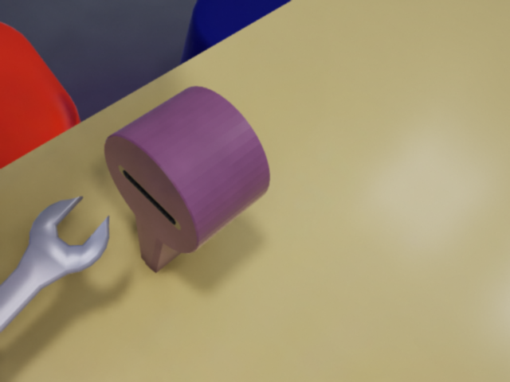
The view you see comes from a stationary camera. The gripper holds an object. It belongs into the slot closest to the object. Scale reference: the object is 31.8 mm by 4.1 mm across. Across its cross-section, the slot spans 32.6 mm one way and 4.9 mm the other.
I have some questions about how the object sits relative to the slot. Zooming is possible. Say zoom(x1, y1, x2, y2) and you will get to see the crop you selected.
zoom(0, 40, 280, 320)
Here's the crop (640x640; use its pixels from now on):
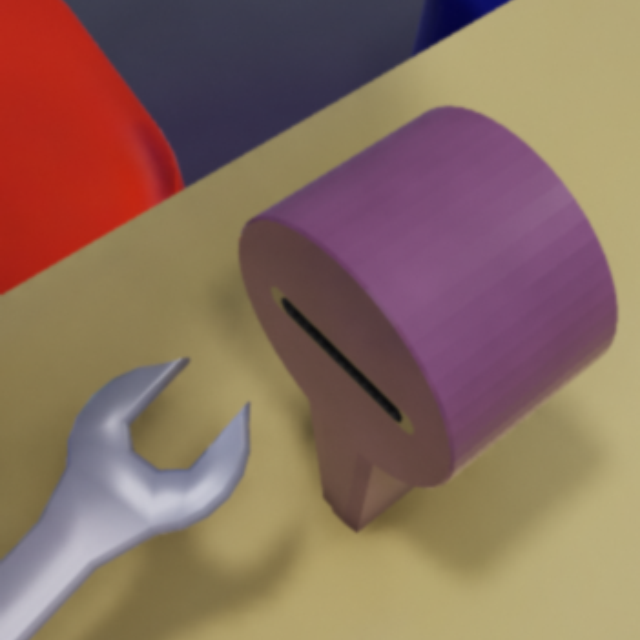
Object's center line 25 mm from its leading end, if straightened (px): (102, 461)
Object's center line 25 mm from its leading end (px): (122, 484)

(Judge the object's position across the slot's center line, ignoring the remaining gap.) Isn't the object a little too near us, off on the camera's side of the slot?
No

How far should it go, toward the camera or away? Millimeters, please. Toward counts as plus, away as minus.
+15.0 mm

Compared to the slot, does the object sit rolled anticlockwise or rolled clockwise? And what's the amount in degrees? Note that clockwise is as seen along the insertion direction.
1 degree clockwise

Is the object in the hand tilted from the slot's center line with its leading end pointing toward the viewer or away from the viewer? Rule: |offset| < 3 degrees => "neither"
Toward
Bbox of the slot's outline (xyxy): [281, 297, 402, 422]
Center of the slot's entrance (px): (340, 359)
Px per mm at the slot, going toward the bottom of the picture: 5.6
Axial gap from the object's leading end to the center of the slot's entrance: 15.4 mm
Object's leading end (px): (221, 380)
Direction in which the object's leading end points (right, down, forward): [0.60, -0.73, 0.34]

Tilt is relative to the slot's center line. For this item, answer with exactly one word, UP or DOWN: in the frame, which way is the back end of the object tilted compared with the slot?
DOWN

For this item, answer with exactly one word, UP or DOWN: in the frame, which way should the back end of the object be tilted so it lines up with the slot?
UP
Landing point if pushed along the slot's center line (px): (288, 334)
